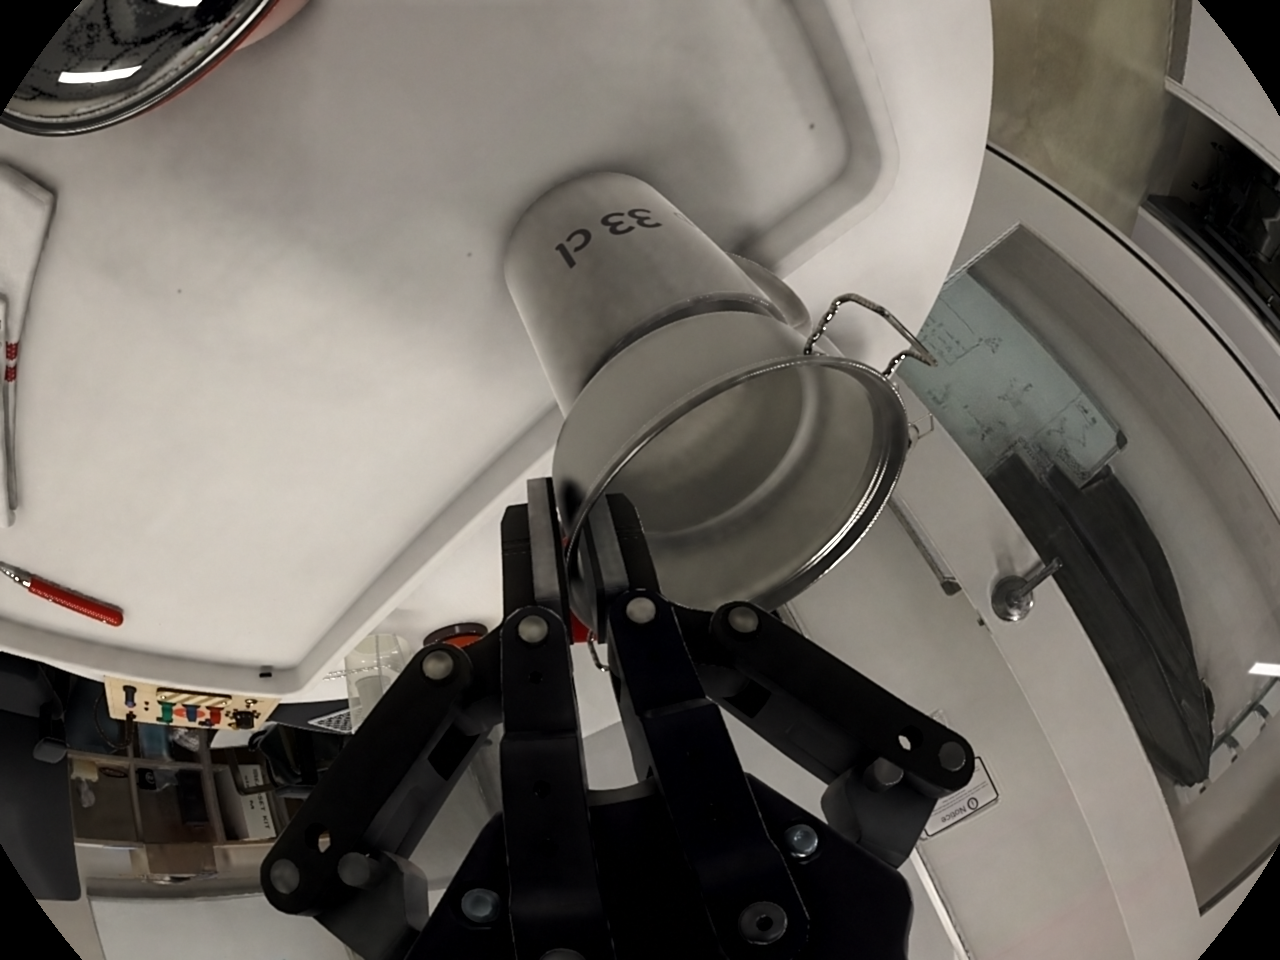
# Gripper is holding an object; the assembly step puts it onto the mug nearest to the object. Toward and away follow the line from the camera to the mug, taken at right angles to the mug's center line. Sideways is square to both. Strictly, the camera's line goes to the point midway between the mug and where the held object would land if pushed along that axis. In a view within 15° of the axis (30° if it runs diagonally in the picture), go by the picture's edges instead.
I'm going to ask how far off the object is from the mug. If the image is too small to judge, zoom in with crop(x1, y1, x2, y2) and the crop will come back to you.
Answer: crop(490, 160, 950, 620)
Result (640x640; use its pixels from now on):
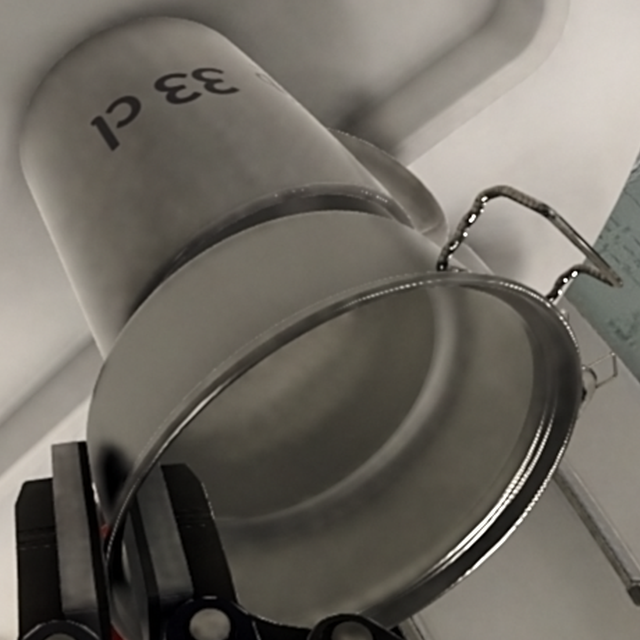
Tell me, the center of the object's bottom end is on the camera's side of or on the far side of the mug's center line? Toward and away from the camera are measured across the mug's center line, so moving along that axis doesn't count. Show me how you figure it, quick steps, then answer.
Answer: Leading end at (284, 392), mug at (278, 328)
Gap along the axis ≈ 19.2 mm
Pushed straight on, it lands at (247, 332)
Its miss has a component of 13.3 px towards the camera
Scale that way ≈ 2.55 px/mm
Offset = 13.3 / 2.55 = 5.2 mm
=> camera's side
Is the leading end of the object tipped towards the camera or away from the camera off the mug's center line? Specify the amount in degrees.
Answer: away, 12°
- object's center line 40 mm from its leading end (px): (376, 526)
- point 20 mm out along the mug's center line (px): (318, 390)
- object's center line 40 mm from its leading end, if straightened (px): (376, 546)
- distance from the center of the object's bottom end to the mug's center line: 8.4 mm
